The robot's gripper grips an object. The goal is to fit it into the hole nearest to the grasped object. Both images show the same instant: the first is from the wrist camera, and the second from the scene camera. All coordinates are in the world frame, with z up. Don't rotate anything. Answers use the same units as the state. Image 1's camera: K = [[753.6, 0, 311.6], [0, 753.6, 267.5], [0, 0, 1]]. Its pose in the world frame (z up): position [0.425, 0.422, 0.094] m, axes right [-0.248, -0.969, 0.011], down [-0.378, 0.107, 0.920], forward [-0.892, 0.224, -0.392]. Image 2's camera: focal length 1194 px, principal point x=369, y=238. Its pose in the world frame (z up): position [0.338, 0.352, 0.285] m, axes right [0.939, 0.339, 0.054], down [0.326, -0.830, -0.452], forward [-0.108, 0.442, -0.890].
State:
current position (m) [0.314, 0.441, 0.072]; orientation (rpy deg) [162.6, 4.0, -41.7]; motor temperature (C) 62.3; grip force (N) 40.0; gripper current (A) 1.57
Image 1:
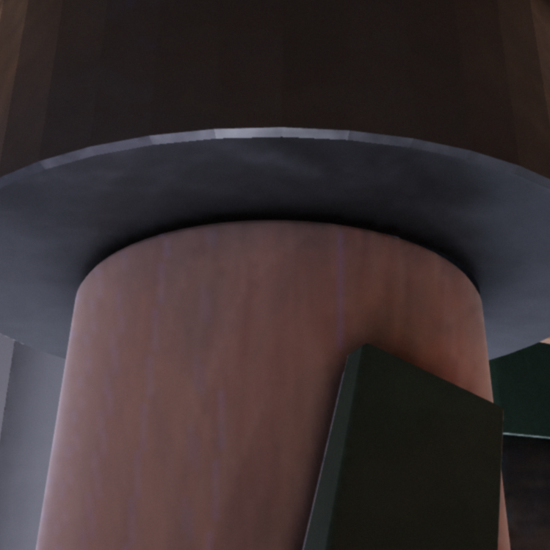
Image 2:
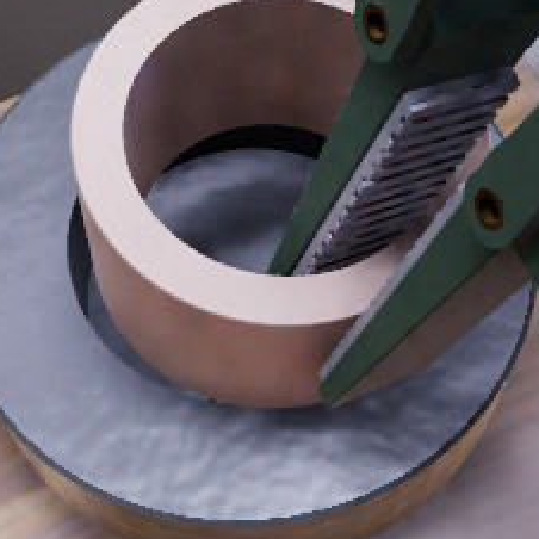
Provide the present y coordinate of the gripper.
0.441 m

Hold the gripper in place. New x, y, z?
[0.314, 0.441, 0.072]
